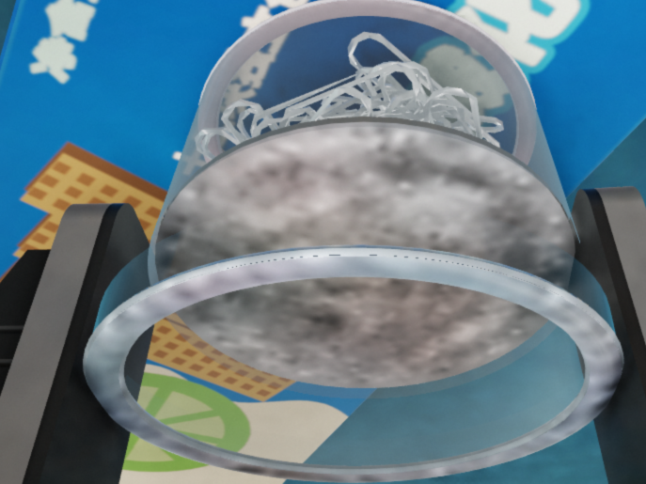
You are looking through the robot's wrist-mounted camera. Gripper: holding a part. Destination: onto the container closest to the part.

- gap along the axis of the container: 13.5 mm
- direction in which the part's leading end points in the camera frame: [-0.02, -0.74, 0.67]
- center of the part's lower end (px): (358, 348)
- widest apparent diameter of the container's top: 432 px
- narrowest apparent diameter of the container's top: 273 px
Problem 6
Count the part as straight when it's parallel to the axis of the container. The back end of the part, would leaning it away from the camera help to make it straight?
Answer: No
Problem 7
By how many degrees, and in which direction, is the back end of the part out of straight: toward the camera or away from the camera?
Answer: 7°, away from the camera
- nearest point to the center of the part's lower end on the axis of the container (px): (366, 366)
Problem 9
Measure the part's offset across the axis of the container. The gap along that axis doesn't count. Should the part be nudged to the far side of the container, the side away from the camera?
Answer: Yes
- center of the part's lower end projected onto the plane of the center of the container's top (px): (359, 259)
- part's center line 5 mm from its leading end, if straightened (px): (357, 385)
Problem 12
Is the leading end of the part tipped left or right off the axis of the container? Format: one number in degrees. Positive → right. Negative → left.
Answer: 0
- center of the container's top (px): (367, 278)
